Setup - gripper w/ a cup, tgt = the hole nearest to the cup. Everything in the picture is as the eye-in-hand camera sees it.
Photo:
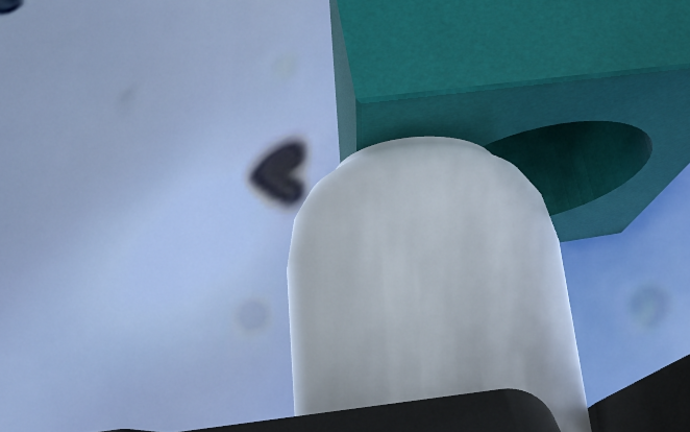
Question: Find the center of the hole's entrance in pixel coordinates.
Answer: [536, 181]
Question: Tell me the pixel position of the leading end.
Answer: [415, 174]
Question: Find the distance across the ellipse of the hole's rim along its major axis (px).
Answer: 238 px
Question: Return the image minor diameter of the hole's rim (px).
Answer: 88 px
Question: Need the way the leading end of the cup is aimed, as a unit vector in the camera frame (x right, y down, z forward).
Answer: [-0.13, -0.97, 0.23]
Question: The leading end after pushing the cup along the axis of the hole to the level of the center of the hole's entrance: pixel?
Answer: [413, 164]
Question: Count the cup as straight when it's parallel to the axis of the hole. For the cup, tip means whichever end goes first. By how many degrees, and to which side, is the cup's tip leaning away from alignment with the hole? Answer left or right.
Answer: 5 degrees, right
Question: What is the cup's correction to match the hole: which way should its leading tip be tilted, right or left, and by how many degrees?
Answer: Left, 5 degrees
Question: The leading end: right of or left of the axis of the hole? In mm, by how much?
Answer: left, 29.4 mm
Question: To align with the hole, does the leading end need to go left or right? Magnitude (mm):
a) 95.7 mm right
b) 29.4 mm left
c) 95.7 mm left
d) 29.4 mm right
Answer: d
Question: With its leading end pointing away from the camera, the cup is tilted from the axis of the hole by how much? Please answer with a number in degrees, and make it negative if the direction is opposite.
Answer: +1
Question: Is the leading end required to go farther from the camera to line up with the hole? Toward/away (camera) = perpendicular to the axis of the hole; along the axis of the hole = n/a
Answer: yes
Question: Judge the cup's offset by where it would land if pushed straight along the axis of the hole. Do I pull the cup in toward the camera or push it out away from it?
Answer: Push it out away from the camera, 28.4 mm.
